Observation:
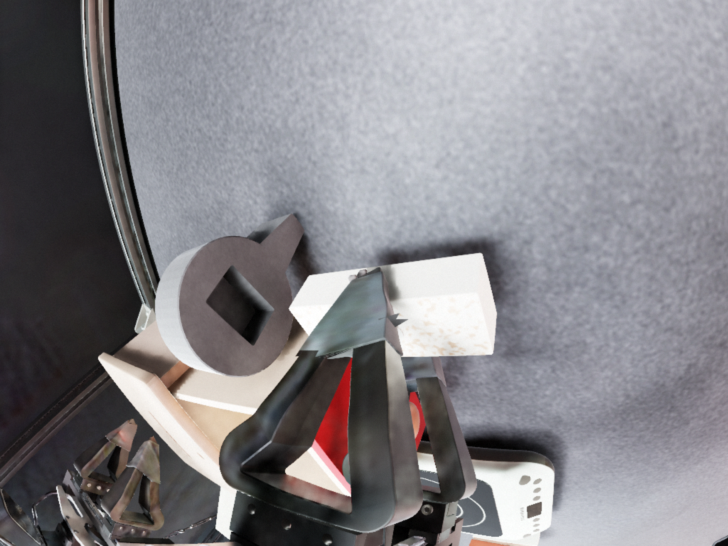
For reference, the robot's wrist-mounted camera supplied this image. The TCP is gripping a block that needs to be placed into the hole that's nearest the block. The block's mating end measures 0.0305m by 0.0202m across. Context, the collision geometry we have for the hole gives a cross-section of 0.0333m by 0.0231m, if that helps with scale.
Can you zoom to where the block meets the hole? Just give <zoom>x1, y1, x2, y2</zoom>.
<zoom>130, 70, 550, 490</zoom>
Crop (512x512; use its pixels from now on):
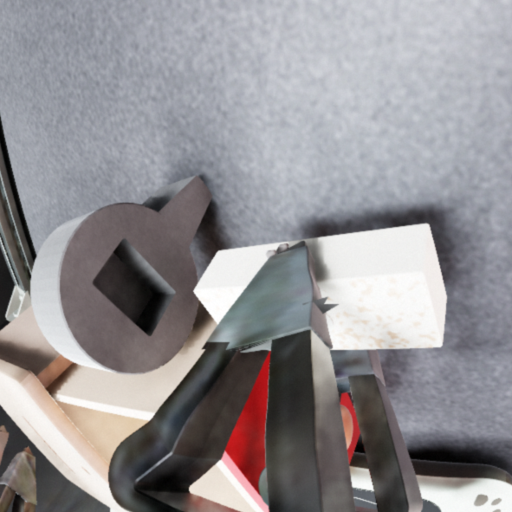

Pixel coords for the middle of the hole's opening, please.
(136, 288)

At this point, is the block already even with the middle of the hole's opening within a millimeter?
No

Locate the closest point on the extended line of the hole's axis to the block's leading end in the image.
(194, 283)

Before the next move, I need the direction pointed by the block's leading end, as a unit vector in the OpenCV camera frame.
[-0.86, 0.11, 0.50]

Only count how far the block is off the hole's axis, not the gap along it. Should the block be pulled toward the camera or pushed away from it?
pulled

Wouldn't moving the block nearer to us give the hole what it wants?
Yes

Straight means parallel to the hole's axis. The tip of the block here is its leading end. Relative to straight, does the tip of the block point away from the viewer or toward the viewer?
toward

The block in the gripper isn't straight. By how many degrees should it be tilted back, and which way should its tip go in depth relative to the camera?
6°, tip away from the camera

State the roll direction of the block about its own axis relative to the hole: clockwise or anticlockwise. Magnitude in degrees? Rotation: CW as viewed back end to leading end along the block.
Clockwise, 5°

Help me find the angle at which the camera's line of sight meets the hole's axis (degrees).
34°

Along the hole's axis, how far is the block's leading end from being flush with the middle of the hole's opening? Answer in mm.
34.3 mm

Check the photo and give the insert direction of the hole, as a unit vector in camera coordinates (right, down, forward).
[-0.81, 0.11, 0.58]

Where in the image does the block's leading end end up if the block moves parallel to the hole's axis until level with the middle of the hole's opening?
(166, 302)

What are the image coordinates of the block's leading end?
(226, 300)

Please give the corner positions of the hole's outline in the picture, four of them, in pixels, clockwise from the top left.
(124, 237), (176, 292), (150, 337), (91, 282)

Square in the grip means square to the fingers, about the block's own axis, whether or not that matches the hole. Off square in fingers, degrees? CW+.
+21°

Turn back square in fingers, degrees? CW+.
-21°

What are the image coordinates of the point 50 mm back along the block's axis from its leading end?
(360, 292)

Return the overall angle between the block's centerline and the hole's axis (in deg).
6°
